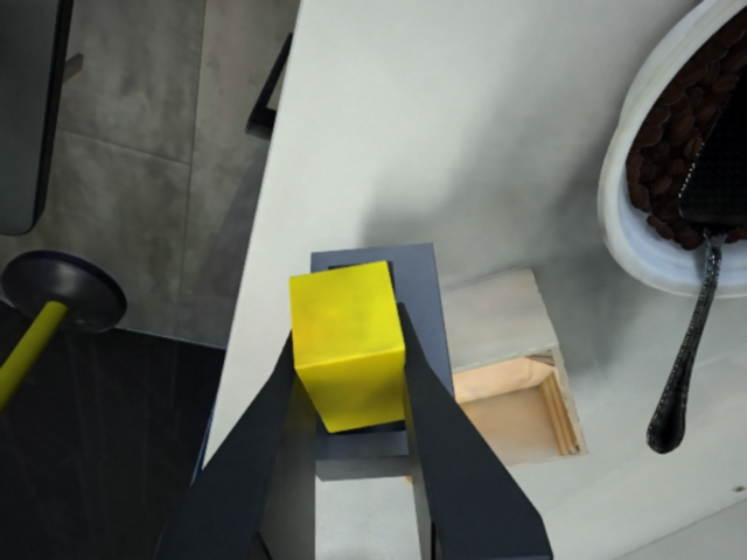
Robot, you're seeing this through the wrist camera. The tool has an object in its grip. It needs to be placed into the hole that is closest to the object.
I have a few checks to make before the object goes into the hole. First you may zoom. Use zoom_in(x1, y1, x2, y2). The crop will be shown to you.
zoom_in(270, 280, 480, 490)
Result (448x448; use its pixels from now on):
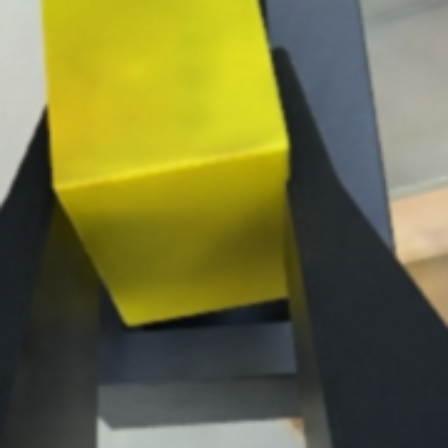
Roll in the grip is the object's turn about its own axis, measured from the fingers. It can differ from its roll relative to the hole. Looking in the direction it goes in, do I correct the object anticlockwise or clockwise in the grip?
clockwise
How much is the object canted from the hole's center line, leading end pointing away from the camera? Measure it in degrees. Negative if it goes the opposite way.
-1
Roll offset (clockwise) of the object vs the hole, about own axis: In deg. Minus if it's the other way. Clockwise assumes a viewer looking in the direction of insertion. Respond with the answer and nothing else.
-6
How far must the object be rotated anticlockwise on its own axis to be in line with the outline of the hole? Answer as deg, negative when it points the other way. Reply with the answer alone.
-6
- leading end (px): x=197, y=232
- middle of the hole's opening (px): x=203, y=243
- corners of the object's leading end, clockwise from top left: x=110, y=172, x=262, y=145, x=293, y=297, x=126, y=328
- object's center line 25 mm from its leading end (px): x=182, y=176
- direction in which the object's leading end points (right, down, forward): [0.08, 0.55, 0.83]
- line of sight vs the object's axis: 21 deg
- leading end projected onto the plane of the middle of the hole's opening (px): x=201, y=245
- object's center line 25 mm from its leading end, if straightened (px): x=182, y=178
